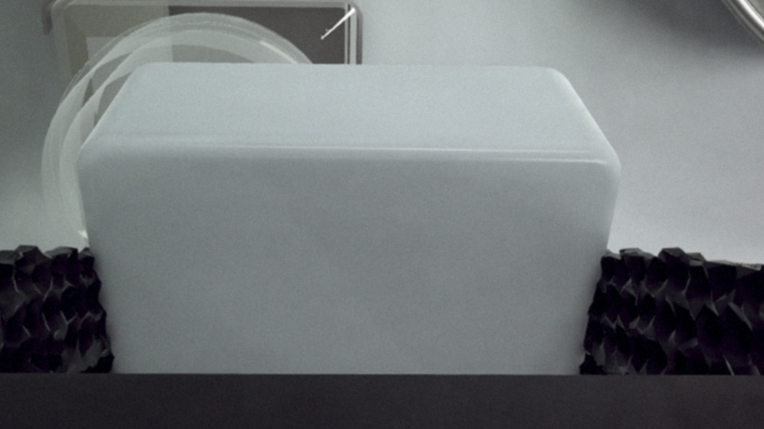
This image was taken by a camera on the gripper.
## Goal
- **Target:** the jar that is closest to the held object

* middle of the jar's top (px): (193, 192)
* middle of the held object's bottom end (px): (346, 253)
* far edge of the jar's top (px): (175, 315)
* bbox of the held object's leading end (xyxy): [122, 60, 576, 404]
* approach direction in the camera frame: [0.00, -0.44, 0.90]
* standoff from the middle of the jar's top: 21.8 mm
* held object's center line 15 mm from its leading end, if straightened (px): (347, 309)
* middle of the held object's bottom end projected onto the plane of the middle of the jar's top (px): (346, 191)
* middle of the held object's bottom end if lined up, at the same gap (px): (168, 254)

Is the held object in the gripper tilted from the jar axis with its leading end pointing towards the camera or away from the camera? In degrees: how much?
3.6° towards

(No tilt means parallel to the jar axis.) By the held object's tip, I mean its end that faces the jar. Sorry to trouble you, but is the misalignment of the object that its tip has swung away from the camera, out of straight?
No

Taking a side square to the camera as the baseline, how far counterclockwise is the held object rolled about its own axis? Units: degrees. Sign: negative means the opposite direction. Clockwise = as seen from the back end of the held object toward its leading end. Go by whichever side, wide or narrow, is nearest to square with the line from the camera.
-0.3

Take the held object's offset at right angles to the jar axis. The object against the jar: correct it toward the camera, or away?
away
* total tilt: 3.6°
